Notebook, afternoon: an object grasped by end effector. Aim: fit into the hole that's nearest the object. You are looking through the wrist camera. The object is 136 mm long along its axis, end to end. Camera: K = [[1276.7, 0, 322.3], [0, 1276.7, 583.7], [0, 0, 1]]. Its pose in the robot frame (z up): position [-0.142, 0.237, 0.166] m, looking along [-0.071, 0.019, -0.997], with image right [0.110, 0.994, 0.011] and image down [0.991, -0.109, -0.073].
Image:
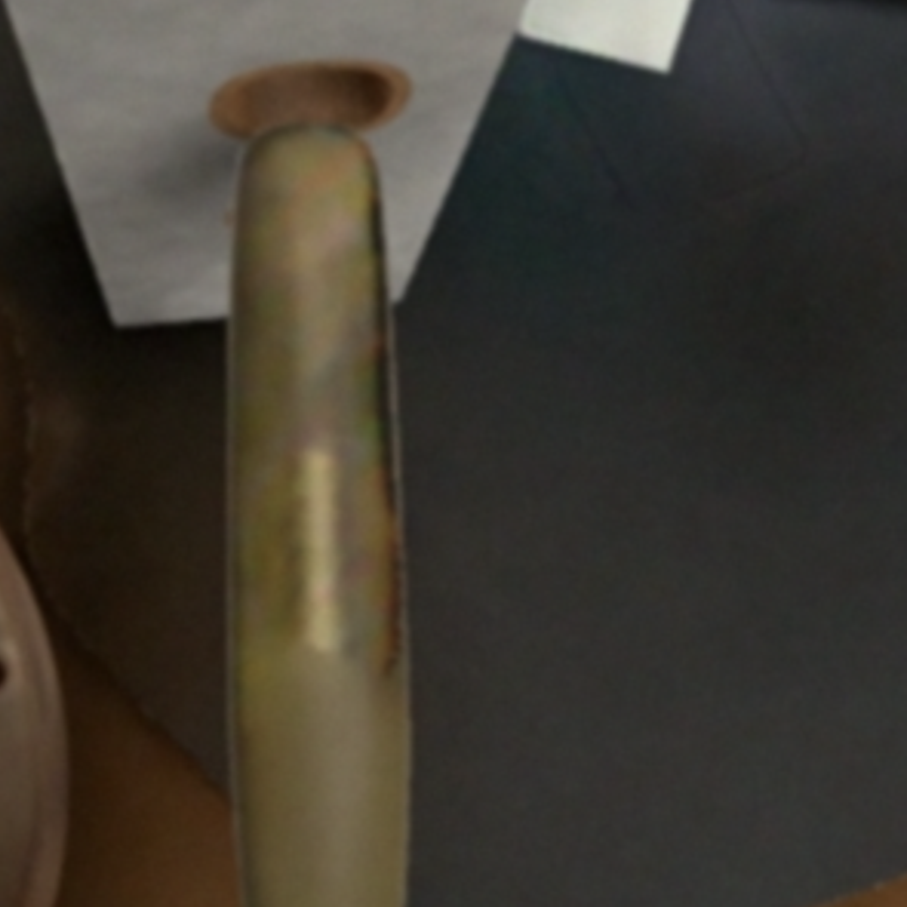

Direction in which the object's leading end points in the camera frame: [-0.02, -0.99, 0.16]
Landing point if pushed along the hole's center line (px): (300, 95)
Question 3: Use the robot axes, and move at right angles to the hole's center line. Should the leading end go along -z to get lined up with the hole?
Yes
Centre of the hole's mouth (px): (310, 103)
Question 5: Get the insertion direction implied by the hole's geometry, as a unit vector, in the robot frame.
[-1.00, 0.00, 0.00]
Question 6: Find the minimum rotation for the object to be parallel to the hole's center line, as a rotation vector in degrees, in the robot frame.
[0, 5, 5]
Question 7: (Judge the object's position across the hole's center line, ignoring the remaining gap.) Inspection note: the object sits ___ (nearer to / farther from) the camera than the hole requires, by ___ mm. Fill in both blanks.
Nearer to, 1.7 mm
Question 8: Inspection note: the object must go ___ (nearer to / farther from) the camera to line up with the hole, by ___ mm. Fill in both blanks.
Farther from, 1.7 mm
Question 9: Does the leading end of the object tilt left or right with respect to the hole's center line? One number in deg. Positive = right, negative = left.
5
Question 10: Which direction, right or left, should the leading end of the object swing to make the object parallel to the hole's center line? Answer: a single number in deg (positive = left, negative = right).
5
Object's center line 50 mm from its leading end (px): (318, 762)
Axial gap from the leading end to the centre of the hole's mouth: 4.1 mm
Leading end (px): (306, 144)
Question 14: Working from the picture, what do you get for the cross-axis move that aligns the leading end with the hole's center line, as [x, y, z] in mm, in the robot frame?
[0.0, 0.8, -1.7]
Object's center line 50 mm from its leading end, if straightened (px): (375, 757)
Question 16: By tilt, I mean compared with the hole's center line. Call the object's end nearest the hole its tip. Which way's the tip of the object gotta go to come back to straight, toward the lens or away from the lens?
Toward
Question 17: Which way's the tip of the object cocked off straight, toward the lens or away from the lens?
Away
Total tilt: 7 degrees
